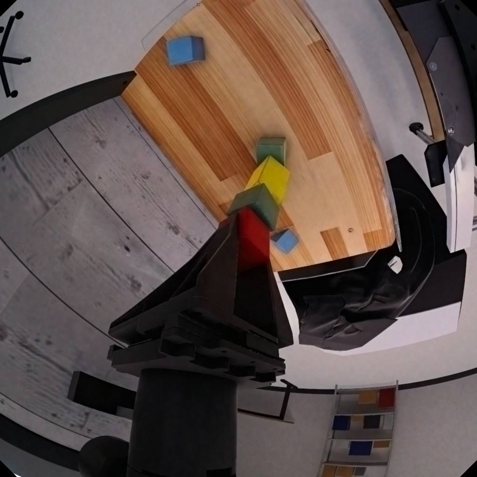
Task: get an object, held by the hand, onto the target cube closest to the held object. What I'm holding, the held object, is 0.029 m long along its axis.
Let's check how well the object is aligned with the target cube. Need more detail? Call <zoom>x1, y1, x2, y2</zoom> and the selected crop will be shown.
<zoom>200, 180, 300, 280</zoom>
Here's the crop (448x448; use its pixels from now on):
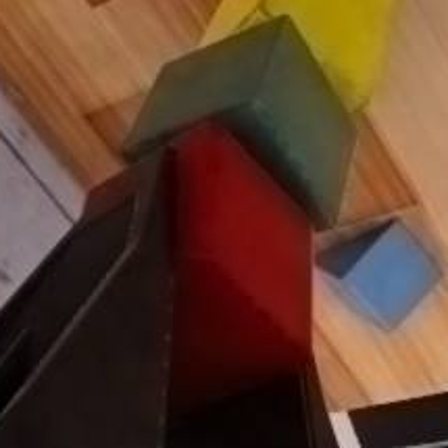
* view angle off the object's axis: 43°

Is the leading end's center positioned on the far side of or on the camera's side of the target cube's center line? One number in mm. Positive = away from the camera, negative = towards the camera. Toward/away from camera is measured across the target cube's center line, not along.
2.0

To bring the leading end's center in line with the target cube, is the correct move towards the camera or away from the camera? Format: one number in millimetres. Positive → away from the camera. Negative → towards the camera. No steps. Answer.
-2.0
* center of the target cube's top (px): [226, 190]
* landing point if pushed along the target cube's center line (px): [207, 192]
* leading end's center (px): [199, 210]

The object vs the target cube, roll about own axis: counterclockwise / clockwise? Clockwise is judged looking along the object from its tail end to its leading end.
counterclockwise

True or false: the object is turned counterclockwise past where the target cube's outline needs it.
True
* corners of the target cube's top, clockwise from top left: [112, 151], [254, 97], [340, 230], [201, 269]
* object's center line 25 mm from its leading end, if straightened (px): [157, 315]

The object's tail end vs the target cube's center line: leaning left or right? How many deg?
right, 10°

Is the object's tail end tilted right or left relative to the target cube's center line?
right
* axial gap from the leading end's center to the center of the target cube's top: 5.0 mm

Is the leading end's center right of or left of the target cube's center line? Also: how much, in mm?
left, 2.9 mm

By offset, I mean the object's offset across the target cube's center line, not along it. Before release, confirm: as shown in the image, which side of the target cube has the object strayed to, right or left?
Left
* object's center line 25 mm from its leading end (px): [186, 322]
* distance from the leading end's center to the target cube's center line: 3.5 mm
